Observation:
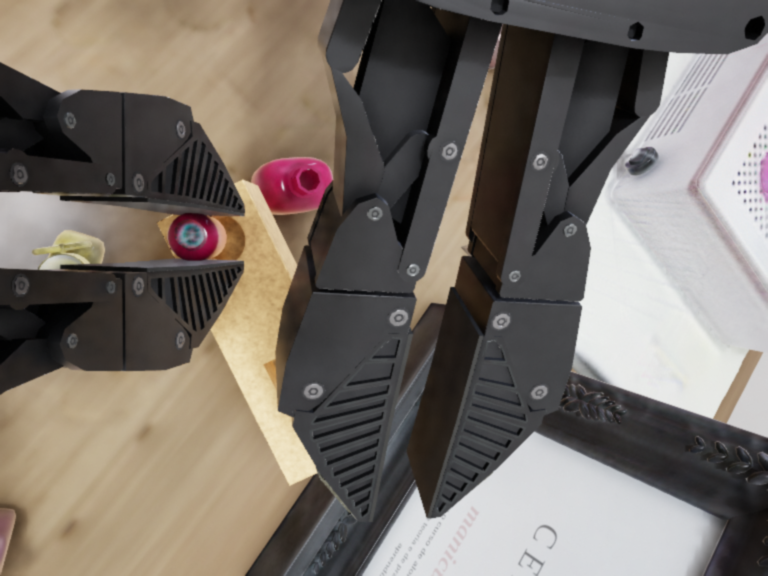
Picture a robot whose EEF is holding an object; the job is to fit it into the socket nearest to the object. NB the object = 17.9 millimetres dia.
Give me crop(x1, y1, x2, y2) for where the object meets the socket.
crop(140, 170, 300, 330)
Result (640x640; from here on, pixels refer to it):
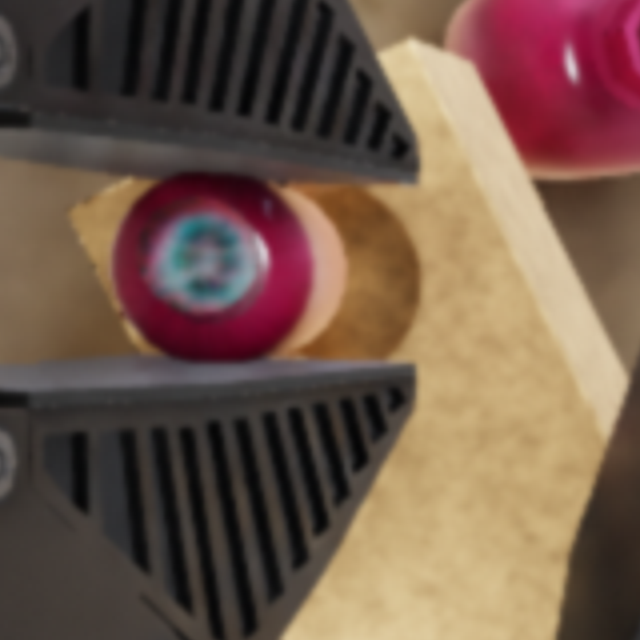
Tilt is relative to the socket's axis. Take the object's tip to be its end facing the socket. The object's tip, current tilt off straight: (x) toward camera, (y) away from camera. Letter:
y
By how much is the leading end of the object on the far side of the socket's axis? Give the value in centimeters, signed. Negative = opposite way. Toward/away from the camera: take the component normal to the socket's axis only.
0.50
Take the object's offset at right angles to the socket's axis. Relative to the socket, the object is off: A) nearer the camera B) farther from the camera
B
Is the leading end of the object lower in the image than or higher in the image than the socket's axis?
higher
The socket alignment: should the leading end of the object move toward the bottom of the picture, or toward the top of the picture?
down
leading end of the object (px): [256, 269]
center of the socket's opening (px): [321, 281]
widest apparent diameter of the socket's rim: 204 px
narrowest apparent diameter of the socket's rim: 197 px
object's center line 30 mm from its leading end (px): [217, 268]
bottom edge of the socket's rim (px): [320, 382]
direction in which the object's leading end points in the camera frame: [-0.20, -0.08, 0.98]
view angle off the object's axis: 6°
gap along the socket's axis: 0.54 cm
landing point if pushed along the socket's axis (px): [274, 270]
